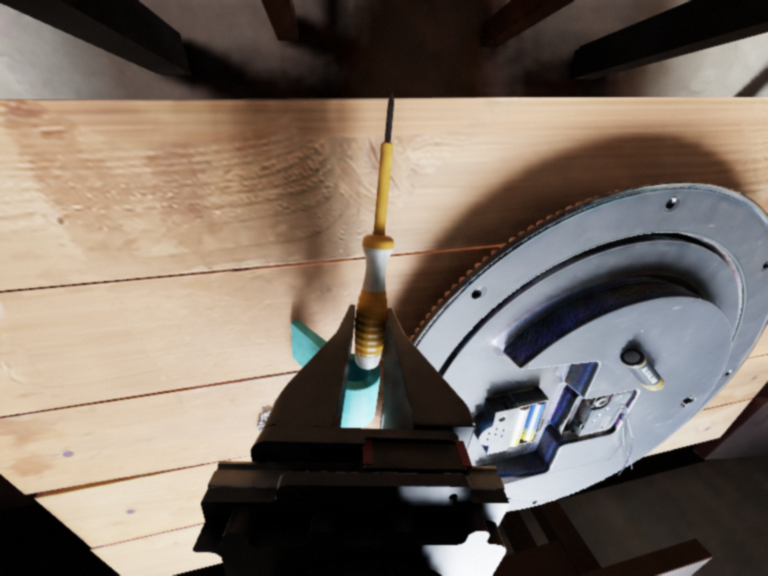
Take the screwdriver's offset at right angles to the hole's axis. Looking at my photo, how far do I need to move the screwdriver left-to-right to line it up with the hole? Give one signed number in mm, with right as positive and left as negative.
-6.8 mm
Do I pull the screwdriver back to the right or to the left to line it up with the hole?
left
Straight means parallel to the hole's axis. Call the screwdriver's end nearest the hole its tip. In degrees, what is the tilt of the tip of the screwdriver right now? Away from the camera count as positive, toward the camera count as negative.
-8.5°
